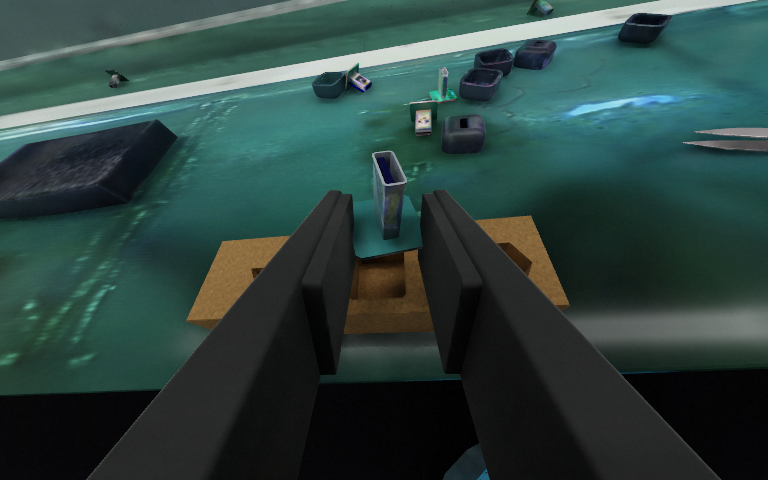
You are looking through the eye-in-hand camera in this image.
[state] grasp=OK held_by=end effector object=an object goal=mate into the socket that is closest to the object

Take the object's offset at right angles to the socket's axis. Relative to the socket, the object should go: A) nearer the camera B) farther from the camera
B
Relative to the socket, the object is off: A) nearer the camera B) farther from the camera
A
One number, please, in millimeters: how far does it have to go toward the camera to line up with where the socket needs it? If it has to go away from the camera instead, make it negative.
-2.1 mm
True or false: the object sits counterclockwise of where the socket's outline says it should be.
True.
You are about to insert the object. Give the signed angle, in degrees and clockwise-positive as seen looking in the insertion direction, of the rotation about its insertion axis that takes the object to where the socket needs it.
+15°
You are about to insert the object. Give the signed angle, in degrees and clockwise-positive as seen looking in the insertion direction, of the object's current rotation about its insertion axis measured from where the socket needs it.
-15°
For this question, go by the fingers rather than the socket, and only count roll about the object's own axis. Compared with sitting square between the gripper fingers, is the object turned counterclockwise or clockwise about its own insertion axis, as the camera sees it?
Counterclockwise
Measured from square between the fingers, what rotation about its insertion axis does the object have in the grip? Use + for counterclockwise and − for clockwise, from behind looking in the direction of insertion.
14°
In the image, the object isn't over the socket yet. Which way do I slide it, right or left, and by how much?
Left, 7.1 mm
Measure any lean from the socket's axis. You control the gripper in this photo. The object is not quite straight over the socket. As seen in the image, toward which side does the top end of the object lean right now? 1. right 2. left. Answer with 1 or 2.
1
